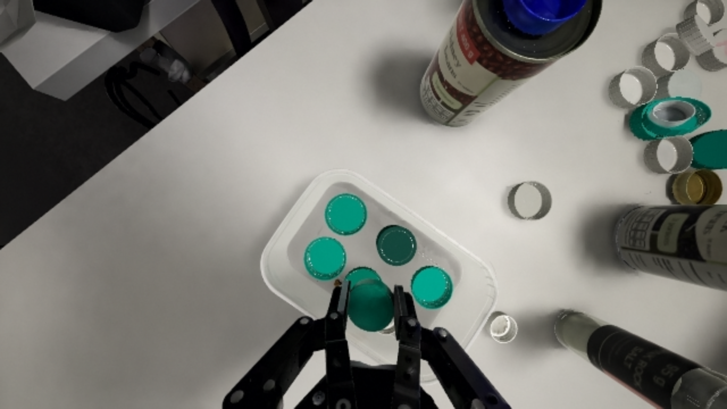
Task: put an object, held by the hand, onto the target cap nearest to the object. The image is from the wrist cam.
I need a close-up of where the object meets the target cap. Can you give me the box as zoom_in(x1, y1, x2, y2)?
zoom_in(320, 230, 440, 350)
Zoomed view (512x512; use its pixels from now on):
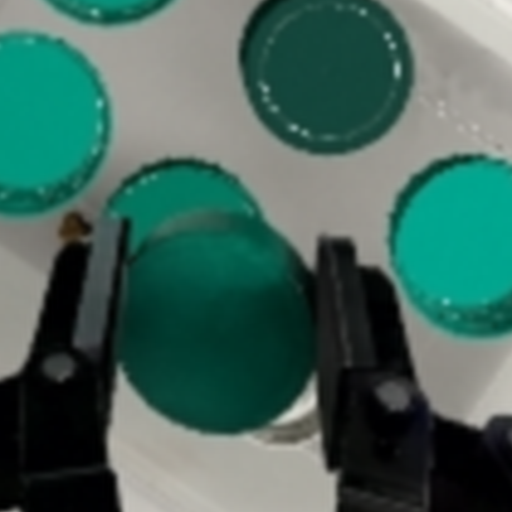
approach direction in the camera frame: [-0.04, 0.01, 1.00]
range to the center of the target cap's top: 23.2 cm
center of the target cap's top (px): (181, 254)
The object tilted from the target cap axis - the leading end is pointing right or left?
right
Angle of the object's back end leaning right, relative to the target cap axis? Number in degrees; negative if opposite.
-14
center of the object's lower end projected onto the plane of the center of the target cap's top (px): (213, 267)
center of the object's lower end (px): (220, 309)
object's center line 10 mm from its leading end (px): (211, 332)
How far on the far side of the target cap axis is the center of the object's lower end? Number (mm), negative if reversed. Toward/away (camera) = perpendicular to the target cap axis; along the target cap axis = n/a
3.9
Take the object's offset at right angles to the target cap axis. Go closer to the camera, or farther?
Closer.
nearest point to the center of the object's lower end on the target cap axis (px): (185, 294)
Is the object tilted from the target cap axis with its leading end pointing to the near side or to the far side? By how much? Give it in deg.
0 deg
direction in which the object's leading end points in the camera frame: [0.21, -0.03, 0.98]
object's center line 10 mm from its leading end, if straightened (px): (223, 331)
